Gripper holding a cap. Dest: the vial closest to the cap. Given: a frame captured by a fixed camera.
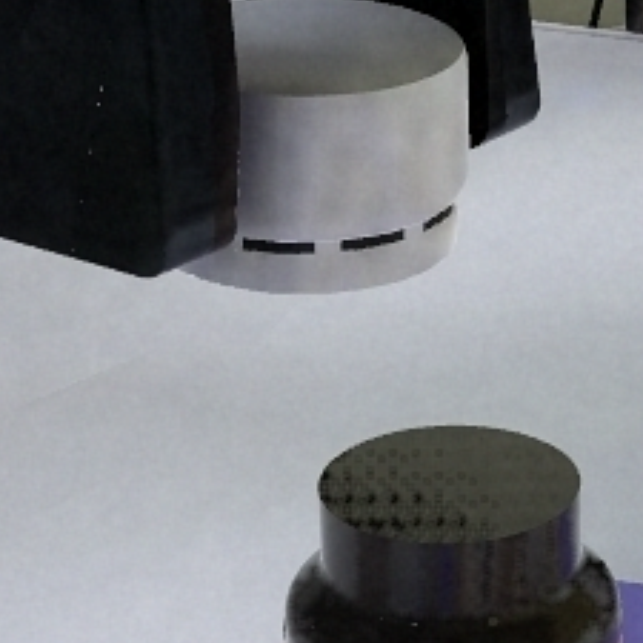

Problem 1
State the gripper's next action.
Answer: Swing the cap's top 3.0° to the left, pivoting on its bottom. Shift the cap 9 mm to the right and 3 mm nearer to the camera. Then guide it straight on.

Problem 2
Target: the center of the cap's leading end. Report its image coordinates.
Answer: (304, 234)

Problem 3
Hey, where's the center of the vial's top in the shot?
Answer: (449, 480)

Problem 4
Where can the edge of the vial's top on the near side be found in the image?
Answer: (455, 542)

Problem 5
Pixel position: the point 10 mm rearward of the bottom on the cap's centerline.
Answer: (303, 92)

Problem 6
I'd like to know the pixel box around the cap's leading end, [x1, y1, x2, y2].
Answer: [150, 180, 457, 295]

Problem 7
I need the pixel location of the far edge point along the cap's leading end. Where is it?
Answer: (305, 179)

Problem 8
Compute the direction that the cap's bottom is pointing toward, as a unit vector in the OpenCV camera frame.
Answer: [-0.02, 0.89, 0.46]

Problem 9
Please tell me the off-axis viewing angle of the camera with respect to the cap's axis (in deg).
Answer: 67.9°

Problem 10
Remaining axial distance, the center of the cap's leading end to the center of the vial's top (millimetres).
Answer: 17 mm

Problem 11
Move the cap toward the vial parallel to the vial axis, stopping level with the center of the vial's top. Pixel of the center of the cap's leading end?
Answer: (318, 465)
